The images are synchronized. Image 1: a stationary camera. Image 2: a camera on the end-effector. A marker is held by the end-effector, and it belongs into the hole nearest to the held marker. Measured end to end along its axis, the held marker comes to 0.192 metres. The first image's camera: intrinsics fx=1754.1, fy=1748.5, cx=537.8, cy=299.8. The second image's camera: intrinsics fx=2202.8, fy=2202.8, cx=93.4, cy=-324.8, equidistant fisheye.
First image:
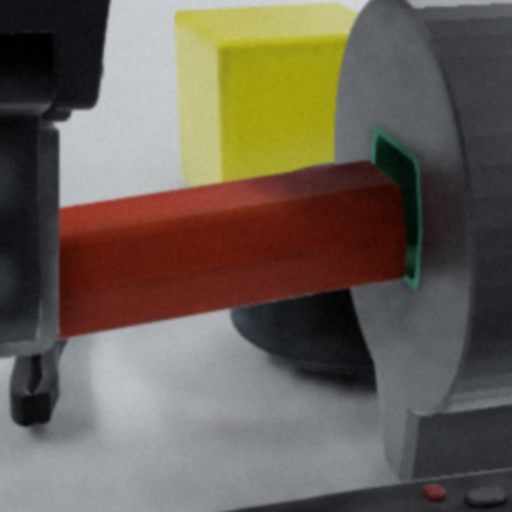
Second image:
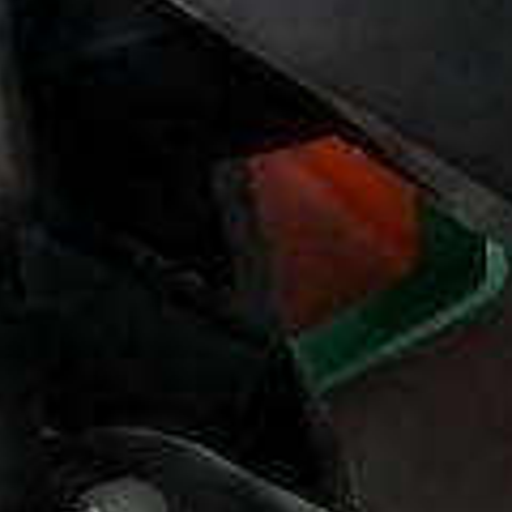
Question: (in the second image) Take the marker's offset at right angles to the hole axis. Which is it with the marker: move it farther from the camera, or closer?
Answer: Move it closer to the camera, 2.2 mm.
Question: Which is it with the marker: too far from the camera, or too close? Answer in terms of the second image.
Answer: Too far from the camera, 2.2 mm.
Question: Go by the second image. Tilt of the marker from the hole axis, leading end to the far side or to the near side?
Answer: Near side
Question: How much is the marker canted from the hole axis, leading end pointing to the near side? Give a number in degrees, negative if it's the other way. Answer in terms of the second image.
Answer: 4
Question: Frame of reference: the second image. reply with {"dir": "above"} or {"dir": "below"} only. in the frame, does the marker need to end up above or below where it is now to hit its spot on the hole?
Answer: {"dir": "above"}
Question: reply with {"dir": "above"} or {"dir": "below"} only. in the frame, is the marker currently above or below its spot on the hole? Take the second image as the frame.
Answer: {"dir": "below"}
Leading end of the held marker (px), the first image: (387, 217)
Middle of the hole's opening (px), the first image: (395, 206)
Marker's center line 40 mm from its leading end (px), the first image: (155, 256)
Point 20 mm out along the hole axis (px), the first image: (283, 217)
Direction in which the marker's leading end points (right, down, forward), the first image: [0.91, -0.18, 0.37]
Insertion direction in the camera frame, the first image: [0.92, -0.11, 0.38]
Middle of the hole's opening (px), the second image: (366, 248)
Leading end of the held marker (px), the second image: (323, 244)
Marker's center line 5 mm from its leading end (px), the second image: (292, 218)
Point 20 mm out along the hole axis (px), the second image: (243, 149)
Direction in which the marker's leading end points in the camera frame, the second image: [0.62, 0.62, 0.48]
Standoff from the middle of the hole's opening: 2.5 mm
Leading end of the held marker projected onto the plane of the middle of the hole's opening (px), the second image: (338, 255)
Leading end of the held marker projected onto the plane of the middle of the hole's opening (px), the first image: (400, 216)
